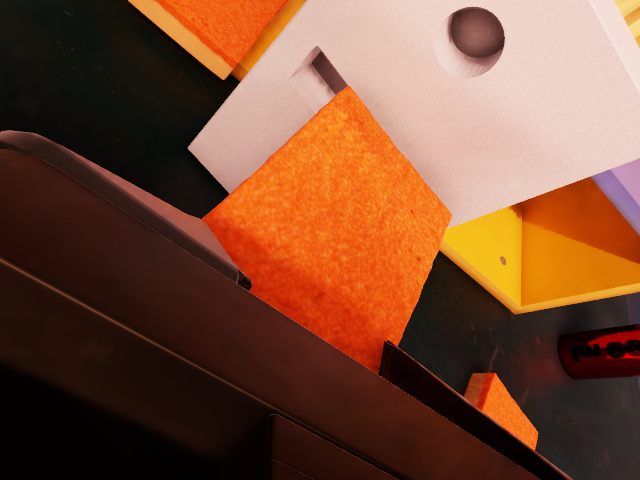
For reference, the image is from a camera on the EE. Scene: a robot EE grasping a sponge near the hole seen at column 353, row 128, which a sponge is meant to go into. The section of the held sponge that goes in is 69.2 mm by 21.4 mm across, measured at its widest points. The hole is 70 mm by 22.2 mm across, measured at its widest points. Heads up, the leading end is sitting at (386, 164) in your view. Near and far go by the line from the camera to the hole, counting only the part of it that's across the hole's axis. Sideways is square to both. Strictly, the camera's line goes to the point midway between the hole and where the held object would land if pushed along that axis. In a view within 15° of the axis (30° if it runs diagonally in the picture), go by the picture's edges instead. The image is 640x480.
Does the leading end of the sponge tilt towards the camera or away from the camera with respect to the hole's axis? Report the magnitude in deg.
1° away
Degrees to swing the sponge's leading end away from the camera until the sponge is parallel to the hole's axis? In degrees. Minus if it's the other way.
-1
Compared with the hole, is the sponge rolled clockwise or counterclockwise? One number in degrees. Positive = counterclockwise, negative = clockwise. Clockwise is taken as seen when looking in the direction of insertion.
1
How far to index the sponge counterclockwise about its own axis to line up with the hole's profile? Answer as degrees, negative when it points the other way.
-1
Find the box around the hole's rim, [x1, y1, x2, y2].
[286, 44, 419, 198]
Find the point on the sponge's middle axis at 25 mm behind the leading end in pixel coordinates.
(363, 197)
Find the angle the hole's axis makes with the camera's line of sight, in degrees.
36
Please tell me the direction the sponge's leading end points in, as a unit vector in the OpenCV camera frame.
[0.46, -0.62, 0.64]
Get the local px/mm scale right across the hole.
2.3
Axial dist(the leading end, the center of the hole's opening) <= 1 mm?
No
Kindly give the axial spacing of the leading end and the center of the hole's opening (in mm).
9.2
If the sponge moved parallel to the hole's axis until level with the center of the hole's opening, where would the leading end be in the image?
(394, 153)
